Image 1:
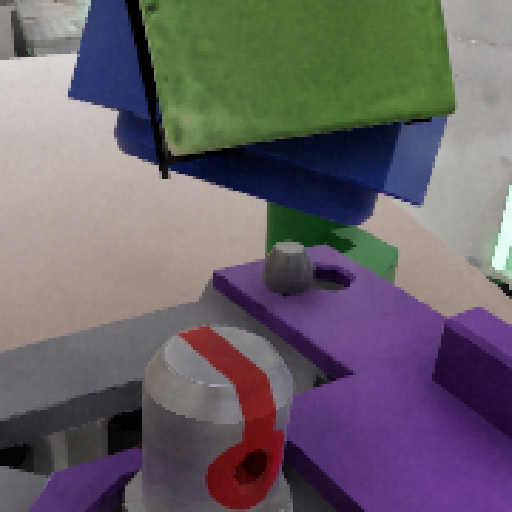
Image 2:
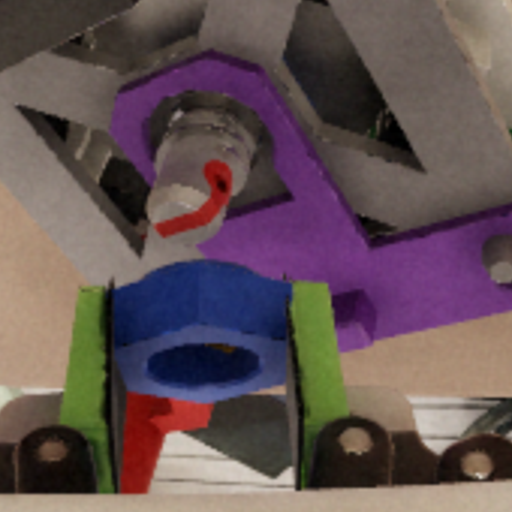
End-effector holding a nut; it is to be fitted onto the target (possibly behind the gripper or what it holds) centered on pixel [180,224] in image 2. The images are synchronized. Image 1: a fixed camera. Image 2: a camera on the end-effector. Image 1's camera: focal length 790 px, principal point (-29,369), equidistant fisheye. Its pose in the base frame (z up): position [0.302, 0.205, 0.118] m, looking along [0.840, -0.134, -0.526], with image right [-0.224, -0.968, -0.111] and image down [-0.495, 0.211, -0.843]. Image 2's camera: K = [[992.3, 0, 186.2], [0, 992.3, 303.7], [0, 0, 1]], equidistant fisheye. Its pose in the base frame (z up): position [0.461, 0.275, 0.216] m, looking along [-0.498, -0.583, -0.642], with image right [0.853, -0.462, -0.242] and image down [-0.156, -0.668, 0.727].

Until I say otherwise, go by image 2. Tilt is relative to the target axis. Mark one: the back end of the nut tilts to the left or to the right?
right
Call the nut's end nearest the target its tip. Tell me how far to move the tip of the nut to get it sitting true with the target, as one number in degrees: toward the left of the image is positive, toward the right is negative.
-18°
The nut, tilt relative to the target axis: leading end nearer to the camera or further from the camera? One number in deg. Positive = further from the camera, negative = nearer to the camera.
-12
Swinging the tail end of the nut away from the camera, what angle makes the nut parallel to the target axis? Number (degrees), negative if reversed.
-12
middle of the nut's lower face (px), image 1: (239,185)
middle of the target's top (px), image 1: (219,353)
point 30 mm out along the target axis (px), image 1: (226,59)
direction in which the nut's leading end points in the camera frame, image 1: [-0.22, 0.91, 0.36]
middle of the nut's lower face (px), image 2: (200,291)
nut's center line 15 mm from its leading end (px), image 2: (203,363)
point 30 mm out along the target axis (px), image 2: (139,334)
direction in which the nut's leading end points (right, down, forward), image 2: [-0.02, -0.90, 0.44]
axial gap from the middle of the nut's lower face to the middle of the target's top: 15.4 mm
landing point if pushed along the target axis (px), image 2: (218,236)
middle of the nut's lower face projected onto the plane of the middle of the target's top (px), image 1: (234,316)
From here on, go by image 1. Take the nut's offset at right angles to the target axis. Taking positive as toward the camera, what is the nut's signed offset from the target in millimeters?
-8.1 mm
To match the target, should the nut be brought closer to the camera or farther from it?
Closer
